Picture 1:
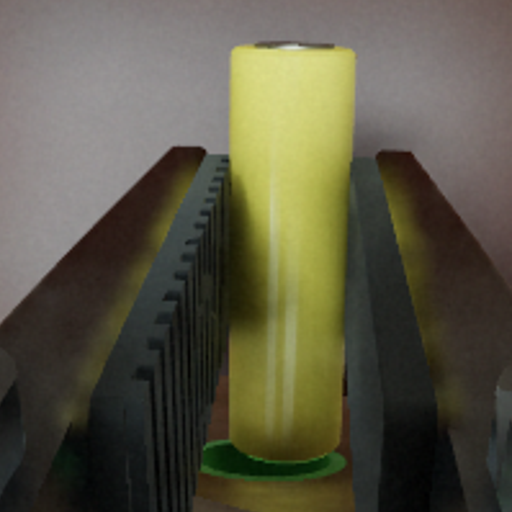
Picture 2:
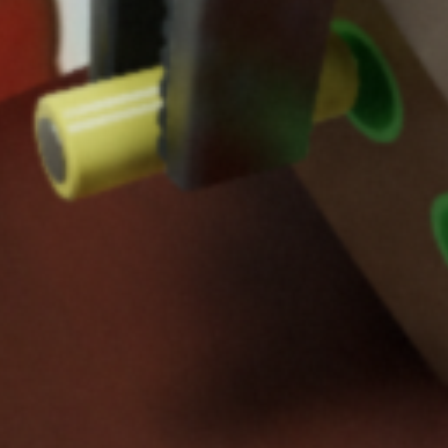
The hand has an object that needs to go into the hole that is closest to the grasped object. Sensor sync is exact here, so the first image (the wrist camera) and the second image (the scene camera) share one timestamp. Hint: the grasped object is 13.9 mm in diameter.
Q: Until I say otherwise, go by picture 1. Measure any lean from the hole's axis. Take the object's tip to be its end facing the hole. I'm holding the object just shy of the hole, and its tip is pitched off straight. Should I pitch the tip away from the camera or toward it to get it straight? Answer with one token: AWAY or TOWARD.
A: TOWARD
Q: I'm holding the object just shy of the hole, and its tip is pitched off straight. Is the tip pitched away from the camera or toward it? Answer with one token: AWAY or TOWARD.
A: AWAY
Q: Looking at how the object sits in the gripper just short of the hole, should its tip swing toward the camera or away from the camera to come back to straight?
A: Its tip should swing 13° toward the camera.
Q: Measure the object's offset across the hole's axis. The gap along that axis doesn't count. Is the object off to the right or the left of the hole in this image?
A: The right
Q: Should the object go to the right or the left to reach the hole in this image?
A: The left
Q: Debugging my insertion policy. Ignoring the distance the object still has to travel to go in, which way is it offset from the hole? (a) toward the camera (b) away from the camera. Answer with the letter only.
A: a
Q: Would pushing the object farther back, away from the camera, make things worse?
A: No
